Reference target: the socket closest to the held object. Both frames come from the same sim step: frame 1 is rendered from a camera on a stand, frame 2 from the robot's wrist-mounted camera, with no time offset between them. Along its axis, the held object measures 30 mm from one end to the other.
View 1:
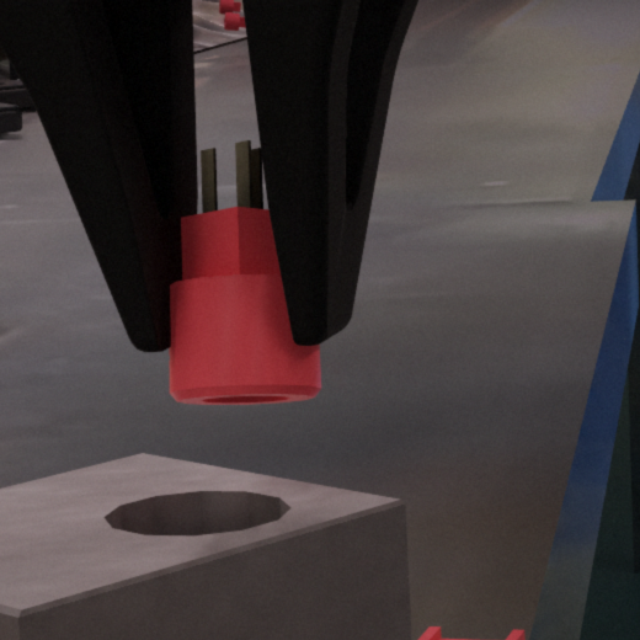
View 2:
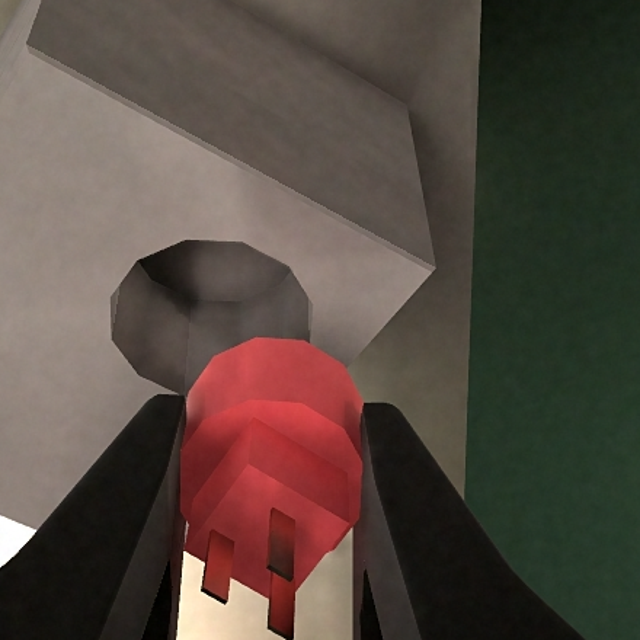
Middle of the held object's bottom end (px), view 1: (245, 399)
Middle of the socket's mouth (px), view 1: (197, 512)
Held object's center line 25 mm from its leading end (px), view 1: (239, 185)
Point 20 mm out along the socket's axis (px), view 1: (186, 345)
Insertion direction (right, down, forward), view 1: [0.06, 0.98, 0.19]
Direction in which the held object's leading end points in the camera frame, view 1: [0.03, 1.00, -0.08]
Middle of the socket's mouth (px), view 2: (211, 322)
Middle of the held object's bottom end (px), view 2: (275, 413)
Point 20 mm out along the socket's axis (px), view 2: (203, 457)
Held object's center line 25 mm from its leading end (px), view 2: (264, 562)
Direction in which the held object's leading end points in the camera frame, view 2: [0.02, -0.33, 0.95]
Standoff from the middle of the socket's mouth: 14 mm
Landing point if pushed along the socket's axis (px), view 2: (275, 325)
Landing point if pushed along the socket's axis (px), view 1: (252, 513)

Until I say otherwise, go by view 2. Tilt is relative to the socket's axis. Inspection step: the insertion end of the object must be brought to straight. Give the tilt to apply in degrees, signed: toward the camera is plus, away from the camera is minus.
15°

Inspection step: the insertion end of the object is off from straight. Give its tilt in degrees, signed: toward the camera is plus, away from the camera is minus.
-15°

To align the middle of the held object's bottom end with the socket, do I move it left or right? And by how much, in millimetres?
Left, 7 mm

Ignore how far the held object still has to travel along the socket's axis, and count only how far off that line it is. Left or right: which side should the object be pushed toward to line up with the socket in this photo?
left

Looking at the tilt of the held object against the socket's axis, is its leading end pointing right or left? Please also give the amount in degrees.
Right, 3 deg

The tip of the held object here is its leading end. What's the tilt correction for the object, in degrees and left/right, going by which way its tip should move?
3° left

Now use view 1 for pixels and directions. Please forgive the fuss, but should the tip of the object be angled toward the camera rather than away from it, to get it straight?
No

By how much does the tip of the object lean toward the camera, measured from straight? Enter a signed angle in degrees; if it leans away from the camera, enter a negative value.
15°
